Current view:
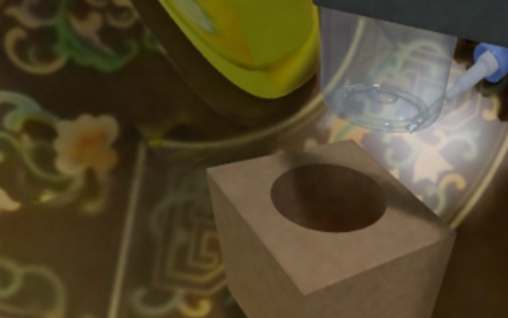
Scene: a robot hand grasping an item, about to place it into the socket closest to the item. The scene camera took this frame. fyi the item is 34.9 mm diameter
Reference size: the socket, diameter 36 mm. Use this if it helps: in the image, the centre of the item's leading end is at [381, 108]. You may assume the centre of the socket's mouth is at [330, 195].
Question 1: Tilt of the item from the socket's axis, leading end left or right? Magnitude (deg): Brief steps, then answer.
Leading end at [381, 108]
20 mm back along its center line: [389, 32]
If it were straight, that would be at [390, 33]
The difference has a component of 0.9 px left
At about 3.89 px/mm, that's 0.9 / 3.89 = 0.2 mm
Its rear end leans asin(0.2 / 20) = 1° that way, so its leading end points right
Answer: right, 1°

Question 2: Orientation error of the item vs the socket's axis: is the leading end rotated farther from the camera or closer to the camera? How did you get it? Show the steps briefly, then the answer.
If it were straight, the item would be seen about 65° from end-on
It's seen about 68° from end-on
Its rear end leans 68 - 65 = 3° farther from the camera, so its leading end points closer to the camera
Answer: closer

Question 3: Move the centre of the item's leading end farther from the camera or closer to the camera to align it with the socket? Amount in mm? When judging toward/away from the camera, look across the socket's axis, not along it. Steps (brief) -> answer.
Leading end at [381, 108], socket at [330, 195]
Gap along the axis ≈ 26.2 mm
Pushed straight in, it lands at [372, 184]
Its miss has a component of 15.9 px farther from the camera
Scale that way ≈ 1.79 px/mm
Offset = 15.9 / 1.79 = 8.9 mm
Answer: closer, 8.9 mm
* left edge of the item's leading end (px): [323, 99]
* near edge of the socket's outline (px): [325, 232]
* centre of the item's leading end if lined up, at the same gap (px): [334, 115]
